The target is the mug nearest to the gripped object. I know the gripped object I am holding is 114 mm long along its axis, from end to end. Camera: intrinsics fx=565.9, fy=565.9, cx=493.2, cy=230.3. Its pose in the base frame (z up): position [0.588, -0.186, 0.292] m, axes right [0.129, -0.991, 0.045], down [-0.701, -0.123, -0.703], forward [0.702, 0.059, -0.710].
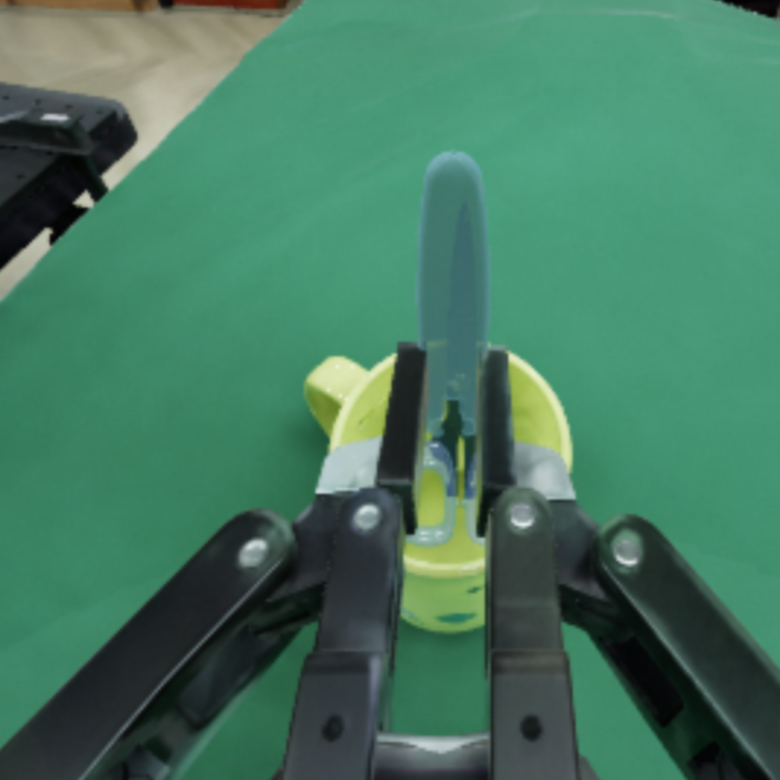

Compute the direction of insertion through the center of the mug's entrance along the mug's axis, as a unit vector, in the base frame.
[0.00, 0.00, -1.00]
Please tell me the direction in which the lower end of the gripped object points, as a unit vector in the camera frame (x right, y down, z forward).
[-0.06, 0.65, 0.76]
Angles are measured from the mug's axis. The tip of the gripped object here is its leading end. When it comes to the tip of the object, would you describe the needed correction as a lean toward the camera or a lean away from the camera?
Toward
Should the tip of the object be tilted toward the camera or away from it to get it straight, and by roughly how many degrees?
Toward the camera, 4°
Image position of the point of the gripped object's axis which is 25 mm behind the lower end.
(452, 392)
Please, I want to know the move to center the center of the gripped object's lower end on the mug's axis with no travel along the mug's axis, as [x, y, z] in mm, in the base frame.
[7.9, 2.0, 0.0]
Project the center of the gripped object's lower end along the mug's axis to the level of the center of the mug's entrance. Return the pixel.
(453, 461)
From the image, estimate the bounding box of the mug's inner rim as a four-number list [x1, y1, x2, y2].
[337, 345, 563, 564]
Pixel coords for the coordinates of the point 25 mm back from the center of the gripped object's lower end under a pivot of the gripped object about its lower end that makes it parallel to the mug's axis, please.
(452, 386)
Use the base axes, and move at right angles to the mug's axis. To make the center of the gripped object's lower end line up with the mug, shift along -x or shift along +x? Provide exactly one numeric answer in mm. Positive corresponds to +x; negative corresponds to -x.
+8
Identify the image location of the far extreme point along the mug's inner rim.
(450, 343)
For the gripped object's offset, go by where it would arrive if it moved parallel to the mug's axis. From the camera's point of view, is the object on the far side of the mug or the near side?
The near side
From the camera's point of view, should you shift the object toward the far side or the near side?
The far side
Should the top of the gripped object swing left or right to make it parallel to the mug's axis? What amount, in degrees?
0°
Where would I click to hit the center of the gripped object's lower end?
(452, 427)
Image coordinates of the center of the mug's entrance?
(451, 439)
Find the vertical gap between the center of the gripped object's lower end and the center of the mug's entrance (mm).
26
